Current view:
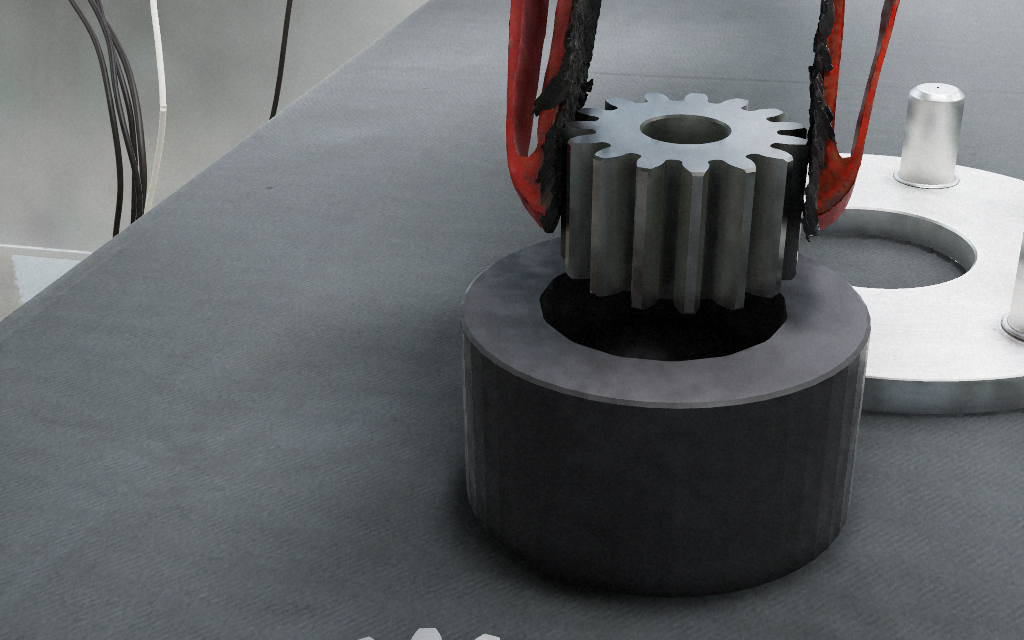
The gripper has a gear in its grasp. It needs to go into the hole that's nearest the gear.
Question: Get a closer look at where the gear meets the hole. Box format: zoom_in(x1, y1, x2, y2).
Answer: zoom_in(400, 30, 950, 580)
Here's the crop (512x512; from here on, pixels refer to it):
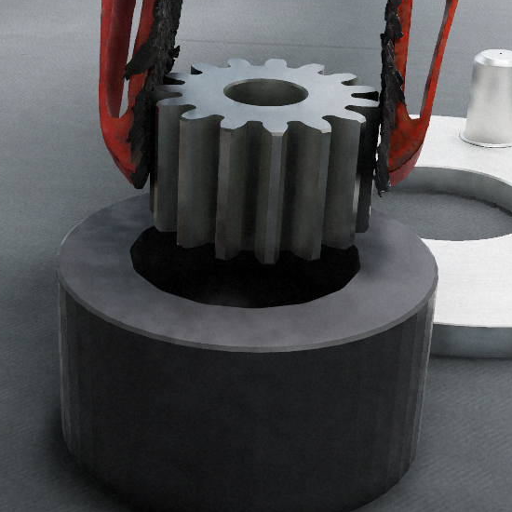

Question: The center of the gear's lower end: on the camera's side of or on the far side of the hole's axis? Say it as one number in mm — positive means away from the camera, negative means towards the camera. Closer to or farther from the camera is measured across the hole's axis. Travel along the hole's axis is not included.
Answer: 9.8

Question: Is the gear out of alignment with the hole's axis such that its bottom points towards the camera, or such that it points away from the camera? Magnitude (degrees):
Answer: away, 0.7°

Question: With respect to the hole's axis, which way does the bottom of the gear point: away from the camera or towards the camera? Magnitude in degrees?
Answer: away, 0.7°

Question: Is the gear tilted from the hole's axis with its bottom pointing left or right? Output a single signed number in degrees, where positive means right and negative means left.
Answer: -0.9

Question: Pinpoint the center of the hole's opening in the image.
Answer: (244, 254)

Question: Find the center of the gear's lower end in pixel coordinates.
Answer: (258, 215)

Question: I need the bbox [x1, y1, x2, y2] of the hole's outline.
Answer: [130, 208, 360, 308]

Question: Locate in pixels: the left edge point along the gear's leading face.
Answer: (149, 210)

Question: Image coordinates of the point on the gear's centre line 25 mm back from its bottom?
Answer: (265, 92)

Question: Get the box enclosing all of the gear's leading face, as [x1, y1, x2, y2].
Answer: [149, 173, 367, 264]

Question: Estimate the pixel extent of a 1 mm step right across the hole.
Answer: 5.3

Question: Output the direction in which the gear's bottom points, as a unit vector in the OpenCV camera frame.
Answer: [0.00, 0.89, 0.46]

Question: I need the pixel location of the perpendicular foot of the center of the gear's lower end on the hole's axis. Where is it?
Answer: (244, 236)

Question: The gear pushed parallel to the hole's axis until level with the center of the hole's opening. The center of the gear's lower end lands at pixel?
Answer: (257, 232)
